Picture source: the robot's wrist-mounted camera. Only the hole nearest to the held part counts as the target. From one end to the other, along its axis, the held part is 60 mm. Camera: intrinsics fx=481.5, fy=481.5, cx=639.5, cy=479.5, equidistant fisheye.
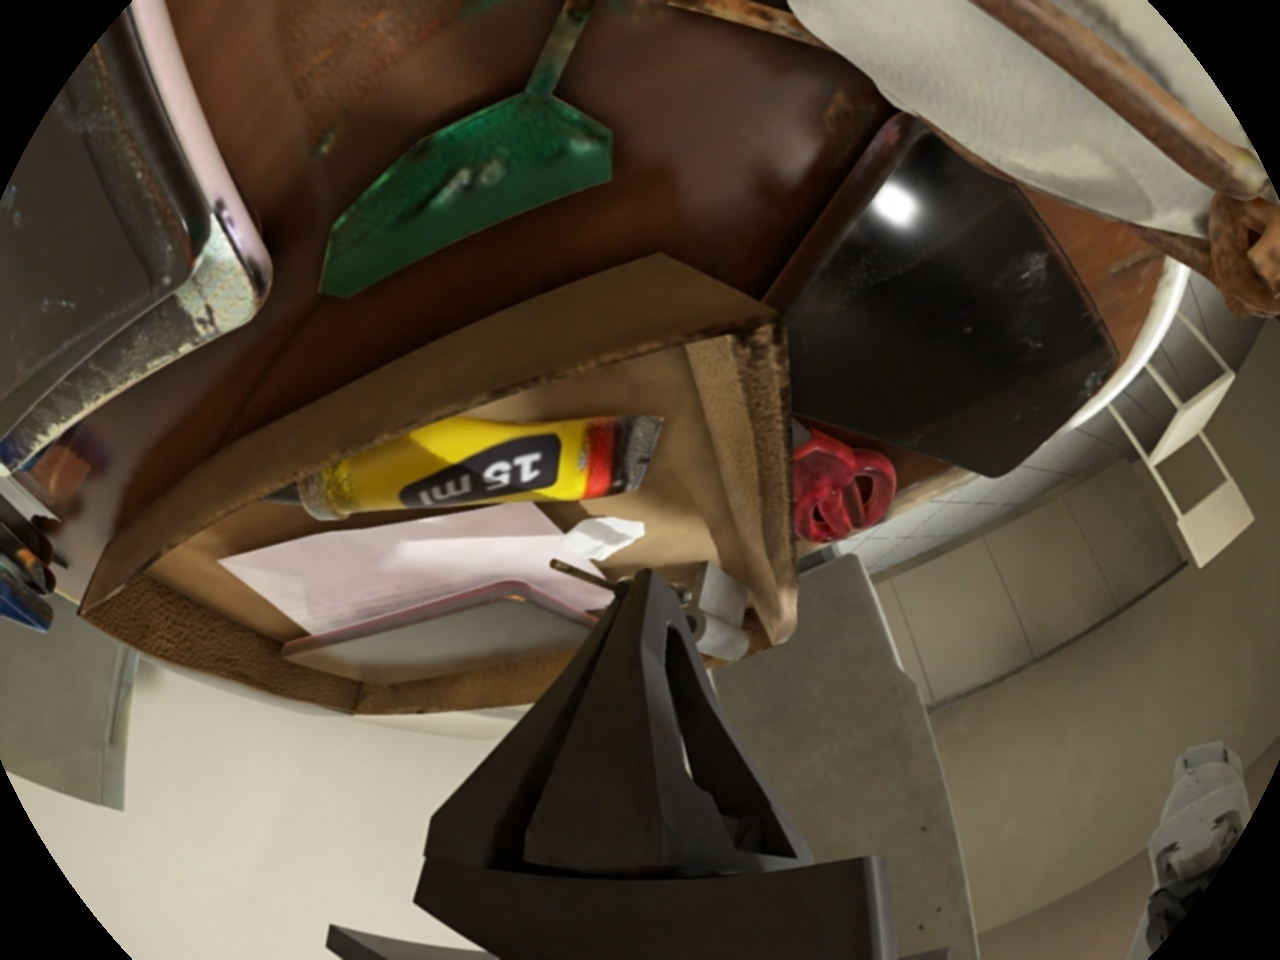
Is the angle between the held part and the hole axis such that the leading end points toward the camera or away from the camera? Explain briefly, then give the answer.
Leading end at (681, 595)
50 mm back along its center line: (581, 578)
If it were straight, that would be at (574, 537)
The difference has a component of 20.7 px toward the camera
At about 3.39 px/mm, that's 20.7 / 3.39 = 6.1 mm
Its rear end leans asin(6.1 / 50) = 7° that way, so its leading end points away from the camera
Final answer: Away
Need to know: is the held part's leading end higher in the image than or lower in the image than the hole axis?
Higher
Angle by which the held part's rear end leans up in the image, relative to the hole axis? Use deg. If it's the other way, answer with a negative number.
-8
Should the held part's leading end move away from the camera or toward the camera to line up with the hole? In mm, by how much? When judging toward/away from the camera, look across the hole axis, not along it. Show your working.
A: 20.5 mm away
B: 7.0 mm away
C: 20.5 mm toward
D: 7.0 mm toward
Leading end at (681, 595), hole at (687, 625)
Gap along the axis ≈ 23.4 mm
Pushed straight in, it lands at (713, 611)
Its miss has a component of 18.1 px toward the camera
Scale that way ≈ 2.58 px/mm
Offset = 18.1 / 2.58 = 7.0 mm
Final answer: B
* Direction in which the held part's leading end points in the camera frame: [0.49, 0.27, 0.83]
